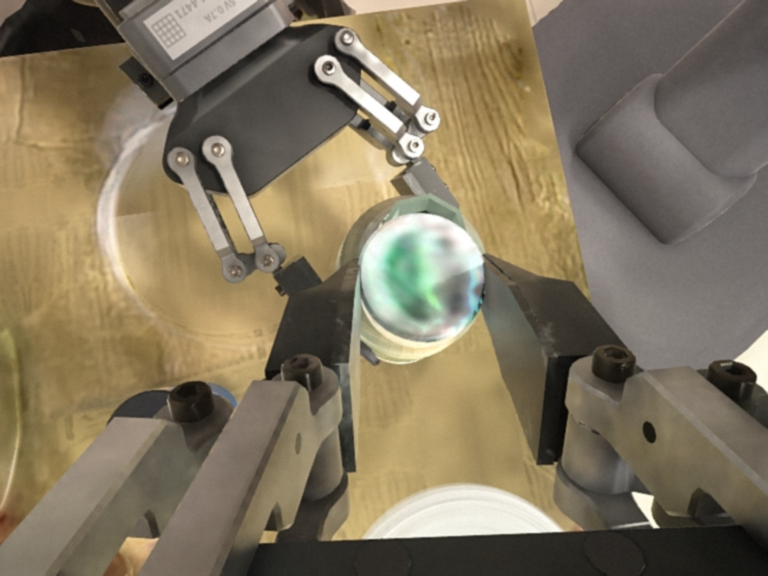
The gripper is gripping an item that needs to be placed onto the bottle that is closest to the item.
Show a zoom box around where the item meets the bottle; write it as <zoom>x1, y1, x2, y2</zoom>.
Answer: <zoom>260, 90, 580, 410</zoom>
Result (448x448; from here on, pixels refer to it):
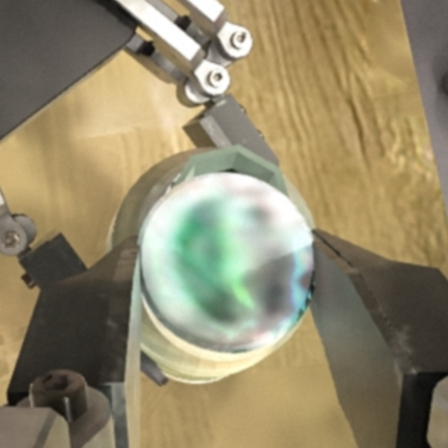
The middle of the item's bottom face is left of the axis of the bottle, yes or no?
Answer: yes
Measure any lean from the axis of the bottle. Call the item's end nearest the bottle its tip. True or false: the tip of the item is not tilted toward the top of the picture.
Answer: True
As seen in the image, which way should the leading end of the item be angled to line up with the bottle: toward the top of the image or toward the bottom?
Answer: top
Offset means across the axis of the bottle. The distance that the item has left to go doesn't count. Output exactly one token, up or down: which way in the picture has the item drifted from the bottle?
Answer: down
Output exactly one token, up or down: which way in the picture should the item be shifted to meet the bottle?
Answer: up
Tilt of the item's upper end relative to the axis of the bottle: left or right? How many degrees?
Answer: left, 1 degree
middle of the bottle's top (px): [230, 205]
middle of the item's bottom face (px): [221, 277]
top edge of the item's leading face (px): [220, 197]
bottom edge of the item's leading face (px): [222, 361]
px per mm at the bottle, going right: 5.1
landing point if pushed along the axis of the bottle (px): [217, 284]
